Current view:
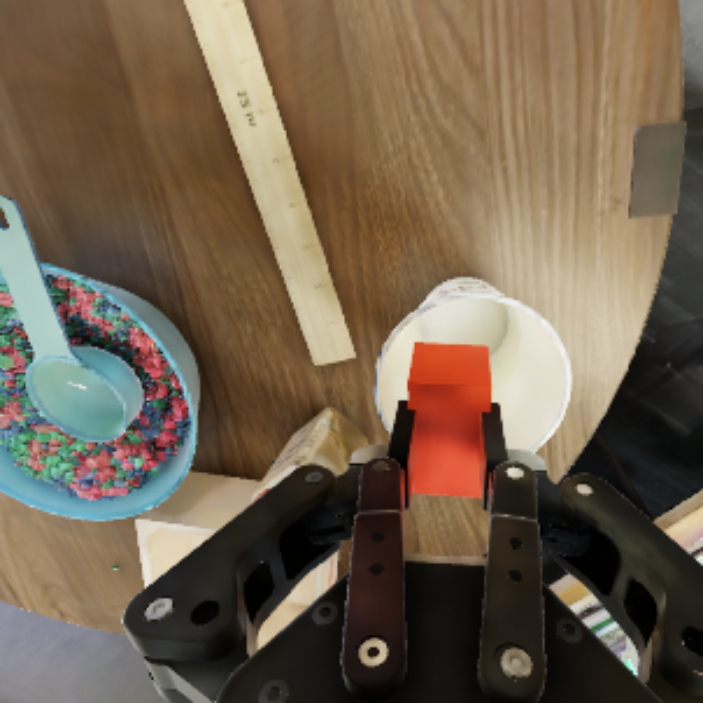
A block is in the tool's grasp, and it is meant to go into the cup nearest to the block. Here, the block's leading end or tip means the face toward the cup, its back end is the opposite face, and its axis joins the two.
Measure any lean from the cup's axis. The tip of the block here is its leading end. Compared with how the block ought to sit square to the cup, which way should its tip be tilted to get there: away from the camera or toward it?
Away from the camera
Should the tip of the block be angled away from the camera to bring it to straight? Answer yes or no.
yes
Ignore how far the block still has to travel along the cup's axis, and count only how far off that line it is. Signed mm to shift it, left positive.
-9 mm
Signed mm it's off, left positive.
9 mm
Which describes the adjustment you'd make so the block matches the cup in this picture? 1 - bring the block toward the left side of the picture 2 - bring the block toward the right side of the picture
2
